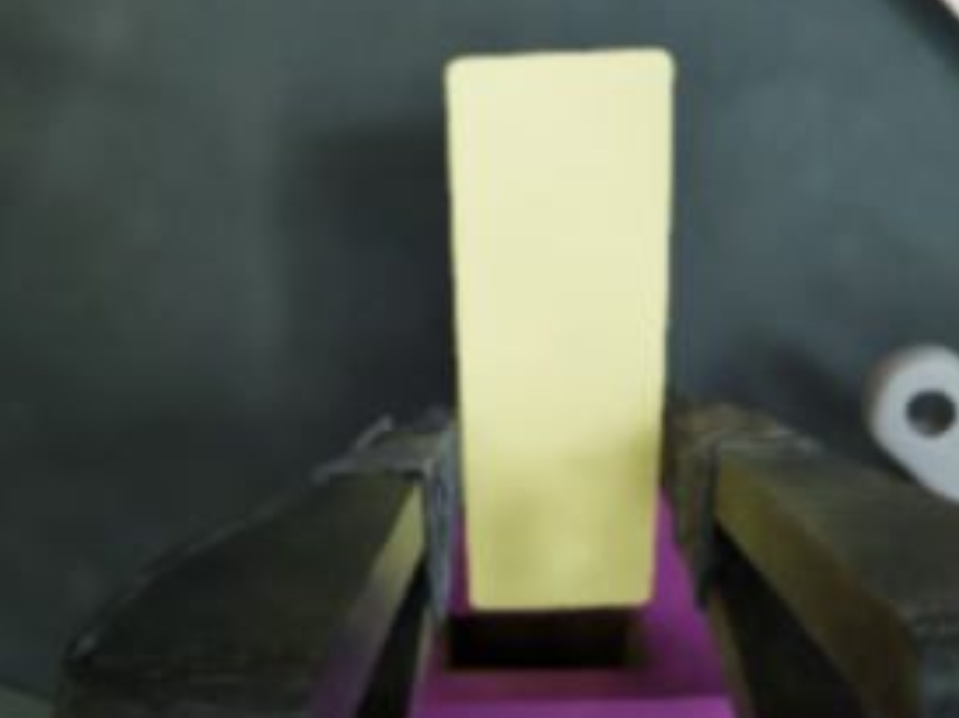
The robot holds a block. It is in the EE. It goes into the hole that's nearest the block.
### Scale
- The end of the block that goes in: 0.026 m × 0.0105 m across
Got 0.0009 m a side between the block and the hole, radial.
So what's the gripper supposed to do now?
Tilt the block's back end 4 degrees right and 5 degrees towards the camera, pivoting on its leading end. Shift the block 2.0 mm left and 1.6 mm towards the camera. Then push it straight in.
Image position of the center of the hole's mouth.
(541, 641)
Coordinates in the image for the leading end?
(559, 591)
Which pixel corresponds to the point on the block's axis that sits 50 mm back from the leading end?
(557, 260)
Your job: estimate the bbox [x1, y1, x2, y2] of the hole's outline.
[448, 613, 639, 670]
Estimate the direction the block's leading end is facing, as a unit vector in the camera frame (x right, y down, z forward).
[0.03, 0.94, 0.34]
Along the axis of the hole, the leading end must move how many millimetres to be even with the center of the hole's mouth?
8.7 mm
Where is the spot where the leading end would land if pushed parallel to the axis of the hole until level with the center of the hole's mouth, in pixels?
(555, 635)
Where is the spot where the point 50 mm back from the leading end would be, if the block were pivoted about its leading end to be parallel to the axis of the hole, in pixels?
(581, 274)
